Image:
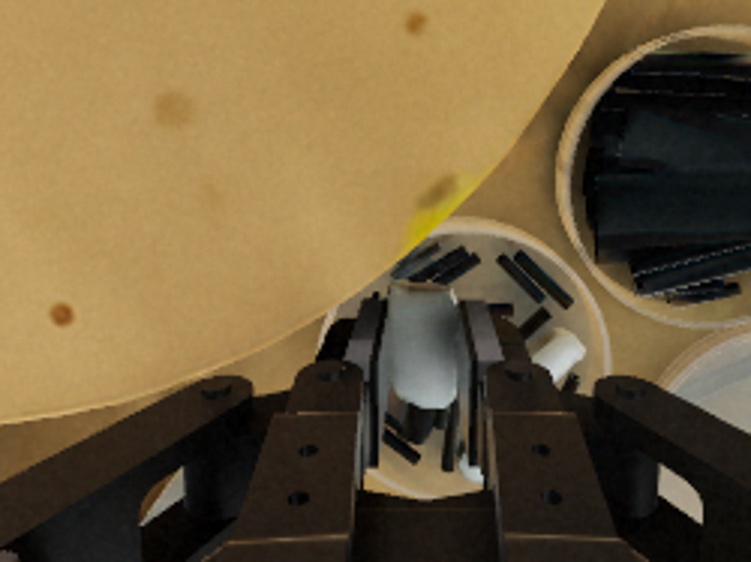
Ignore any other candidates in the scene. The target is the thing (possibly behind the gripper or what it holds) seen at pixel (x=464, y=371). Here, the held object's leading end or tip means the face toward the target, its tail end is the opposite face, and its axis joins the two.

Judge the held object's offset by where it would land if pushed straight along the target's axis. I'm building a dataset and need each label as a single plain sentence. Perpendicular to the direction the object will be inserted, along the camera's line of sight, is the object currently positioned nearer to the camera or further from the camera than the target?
It is positioned nearer to the camera.

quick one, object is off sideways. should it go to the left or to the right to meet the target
to the right

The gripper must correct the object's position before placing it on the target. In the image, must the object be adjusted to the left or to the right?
To the right
